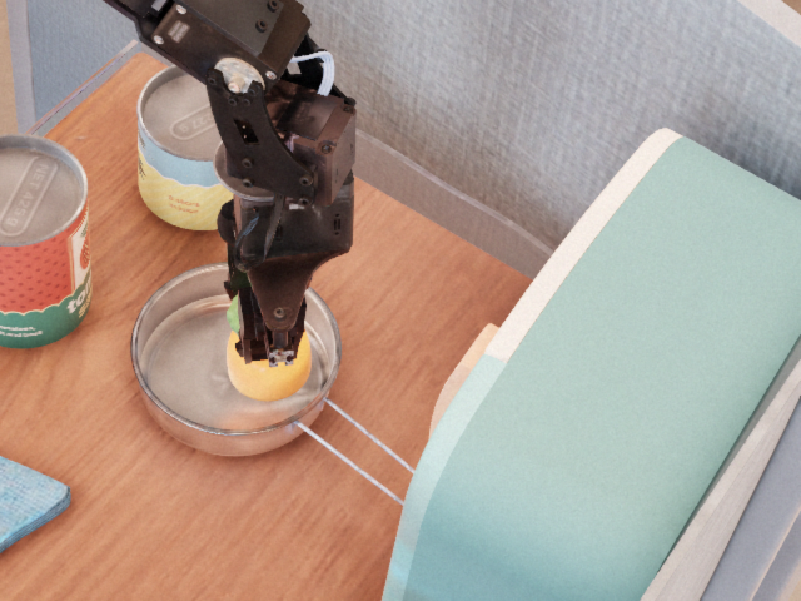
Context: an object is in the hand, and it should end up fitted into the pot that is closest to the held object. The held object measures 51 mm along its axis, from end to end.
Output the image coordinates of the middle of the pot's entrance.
(236, 344)
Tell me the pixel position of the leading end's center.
(269, 368)
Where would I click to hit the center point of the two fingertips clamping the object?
(264, 325)
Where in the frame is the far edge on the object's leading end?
(271, 334)
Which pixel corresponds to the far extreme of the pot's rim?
(243, 265)
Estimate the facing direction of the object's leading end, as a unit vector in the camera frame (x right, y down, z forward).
[-0.02, 0.60, 0.80]
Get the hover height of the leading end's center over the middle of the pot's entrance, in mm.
5.8 mm
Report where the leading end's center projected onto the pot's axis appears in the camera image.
(237, 337)
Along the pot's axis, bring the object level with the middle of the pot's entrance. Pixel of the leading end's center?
(269, 375)
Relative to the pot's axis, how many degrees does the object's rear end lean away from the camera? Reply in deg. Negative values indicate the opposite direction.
0
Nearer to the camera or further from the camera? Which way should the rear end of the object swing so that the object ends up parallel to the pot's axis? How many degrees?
0°
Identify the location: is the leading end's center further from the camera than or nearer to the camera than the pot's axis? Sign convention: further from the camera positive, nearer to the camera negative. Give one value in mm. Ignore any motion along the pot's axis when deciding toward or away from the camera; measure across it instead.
-16.0
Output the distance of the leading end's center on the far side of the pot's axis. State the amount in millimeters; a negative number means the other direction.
-16.0
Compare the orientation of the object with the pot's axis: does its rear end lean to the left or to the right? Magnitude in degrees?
Left, 5°
